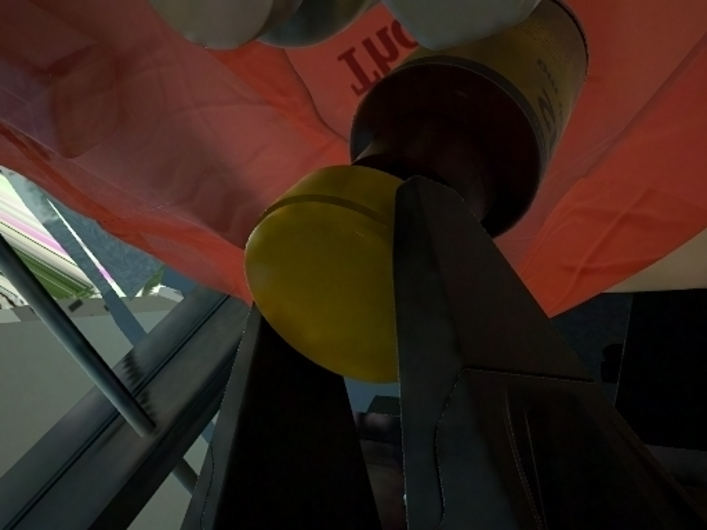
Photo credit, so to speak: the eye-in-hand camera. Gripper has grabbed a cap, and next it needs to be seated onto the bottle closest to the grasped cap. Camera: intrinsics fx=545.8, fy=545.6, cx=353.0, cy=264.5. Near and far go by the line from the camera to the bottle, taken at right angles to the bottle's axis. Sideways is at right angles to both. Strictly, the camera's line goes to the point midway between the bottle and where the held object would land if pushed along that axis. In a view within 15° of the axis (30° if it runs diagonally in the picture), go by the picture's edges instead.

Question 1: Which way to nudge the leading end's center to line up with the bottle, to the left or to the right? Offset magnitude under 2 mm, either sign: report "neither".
neither

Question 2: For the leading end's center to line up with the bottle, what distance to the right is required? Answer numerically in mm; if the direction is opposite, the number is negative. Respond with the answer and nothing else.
0

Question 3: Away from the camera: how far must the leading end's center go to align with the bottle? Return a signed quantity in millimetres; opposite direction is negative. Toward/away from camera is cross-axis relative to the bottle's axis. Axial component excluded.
+3

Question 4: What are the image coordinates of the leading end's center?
(370, 257)

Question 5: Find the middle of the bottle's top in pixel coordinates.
(397, 219)

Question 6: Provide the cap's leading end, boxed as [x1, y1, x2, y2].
[281, 164, 471, 334]

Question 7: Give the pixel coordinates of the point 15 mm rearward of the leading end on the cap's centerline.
(333, 308)

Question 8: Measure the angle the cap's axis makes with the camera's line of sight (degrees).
46°

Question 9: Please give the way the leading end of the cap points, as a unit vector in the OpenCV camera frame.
[0.44, -0.60, 0.67]

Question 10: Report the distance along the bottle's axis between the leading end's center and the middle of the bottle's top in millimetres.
18 mm

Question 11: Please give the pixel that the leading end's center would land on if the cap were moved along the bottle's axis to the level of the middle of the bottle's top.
(405, 209)

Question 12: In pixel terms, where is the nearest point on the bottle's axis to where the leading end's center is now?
(362, 267)

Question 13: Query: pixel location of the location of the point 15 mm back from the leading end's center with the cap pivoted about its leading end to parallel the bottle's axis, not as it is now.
(333, 308)
